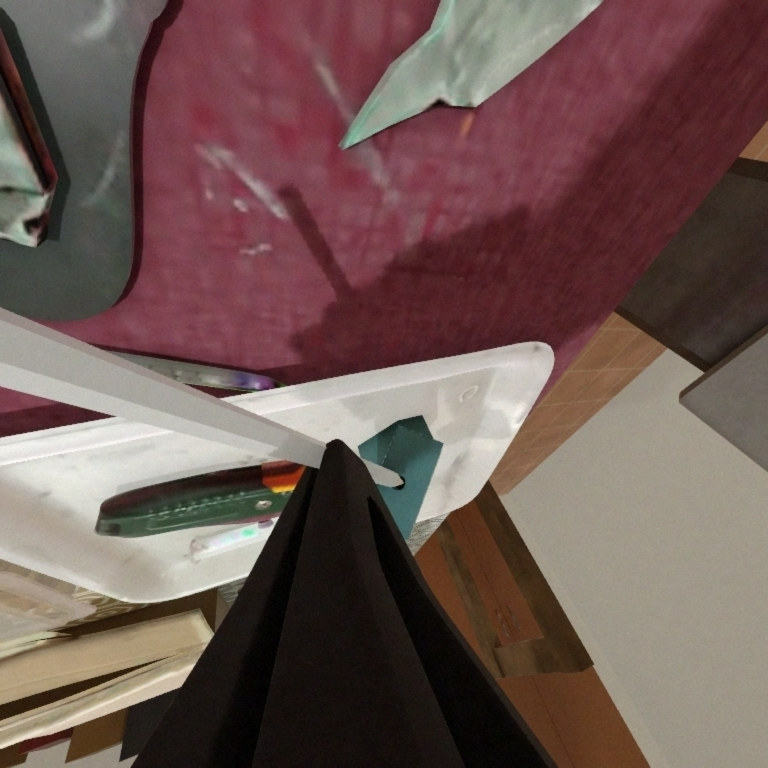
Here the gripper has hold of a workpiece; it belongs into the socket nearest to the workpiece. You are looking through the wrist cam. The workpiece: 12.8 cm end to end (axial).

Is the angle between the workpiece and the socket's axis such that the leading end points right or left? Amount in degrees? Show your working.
Leading end at [402, 482]
50 mm back along its center line: [355, 466]
If it were straight, that would be at [386, 477]
The difference has a component of 31.8 px left
At about 3.35 px/mm, that's 31.8 / 3.35 = 9.5 mm
Its rear end leans asin(9.5 / 50) = 11° that way, so its leading end points right
So: right, 11°
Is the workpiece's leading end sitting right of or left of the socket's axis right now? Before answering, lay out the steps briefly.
Leading end at [402, 482], socket at [397, 482]
Gap along the axis ≈ 3.5 mm
Pushed straight in, it lands at [402, 482]
Its miss has a component of 5.1 px right
Scale that way ≈ 2.18 px/mm
Offset = 5.1 / 2.18 = 2.3 mm
So: right
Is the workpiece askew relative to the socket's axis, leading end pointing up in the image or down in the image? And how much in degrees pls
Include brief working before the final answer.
Leading end at [402, 482]
50 mm back along its center line: [355, 466]
If it were straight, that would be at [386, 477]
The difference has a component of 11.2 px up in the image
At about 3.56 px/mm, that's 11.2 / 3.56 = 3.1 mm
Its rear end leans asin(3.1 / 50) = 4° that way, so its leading end points down in the image
So: down, 4°
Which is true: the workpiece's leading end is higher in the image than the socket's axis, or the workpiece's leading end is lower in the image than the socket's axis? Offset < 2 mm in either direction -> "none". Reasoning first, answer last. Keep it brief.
Leading end at [402, 482], socket at [397, 482]
Gap along the axis ≈ 3.5 mm
Pushed straight in, it lands at [402, 482]
Its miss has a component of 0.4 px down in the image
Scale that way ≈ 2.3 px/mm
Offset = 0.4 / 2.3 = 0.2 mm
So: none
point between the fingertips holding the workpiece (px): [336, 461]
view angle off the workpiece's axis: 17°
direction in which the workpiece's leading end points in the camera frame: [0.33, 0.38, 0.86]
